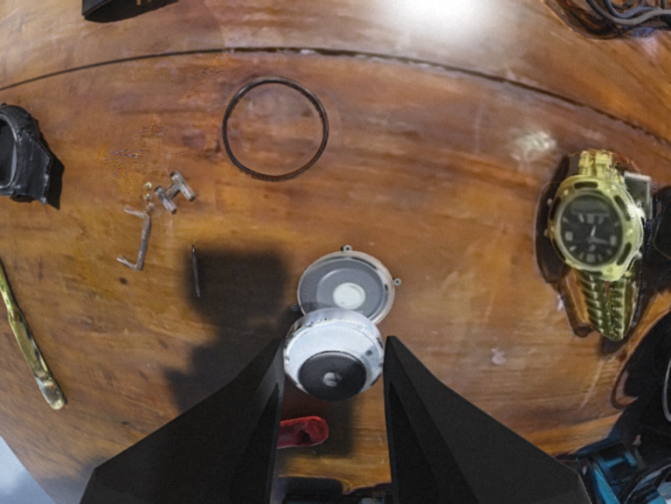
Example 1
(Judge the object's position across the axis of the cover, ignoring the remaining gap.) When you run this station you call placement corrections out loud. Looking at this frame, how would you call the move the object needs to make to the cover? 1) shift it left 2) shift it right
2

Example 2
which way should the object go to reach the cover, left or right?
right

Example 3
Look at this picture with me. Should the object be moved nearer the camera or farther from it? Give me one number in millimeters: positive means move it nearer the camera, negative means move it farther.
+2.6 mm

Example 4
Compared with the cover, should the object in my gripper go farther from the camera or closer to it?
It should go closer to the camera.
